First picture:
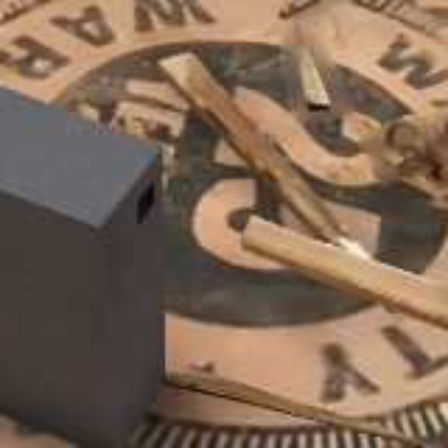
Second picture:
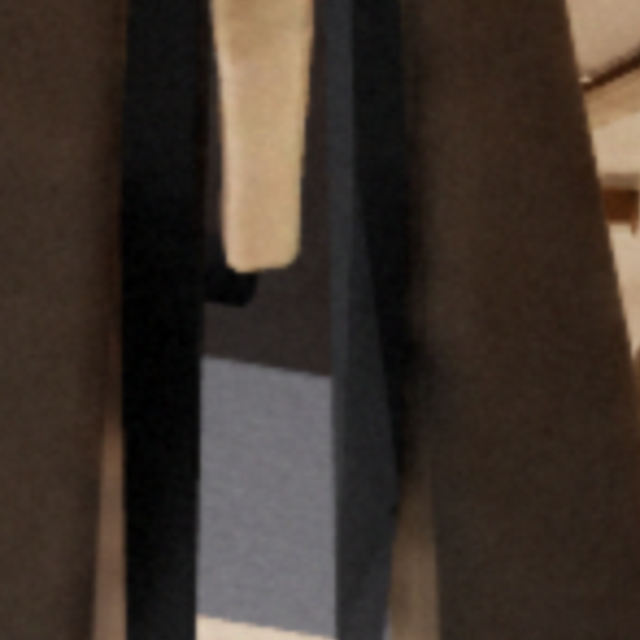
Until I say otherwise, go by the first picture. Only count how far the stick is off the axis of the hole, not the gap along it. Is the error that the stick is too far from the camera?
No
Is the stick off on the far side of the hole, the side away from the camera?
No
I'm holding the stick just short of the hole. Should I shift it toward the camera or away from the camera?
I should shift it away from the camera.
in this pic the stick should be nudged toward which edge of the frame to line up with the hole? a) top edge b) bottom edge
b
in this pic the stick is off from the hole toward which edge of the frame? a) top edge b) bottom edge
a
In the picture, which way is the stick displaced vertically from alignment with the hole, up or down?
Up
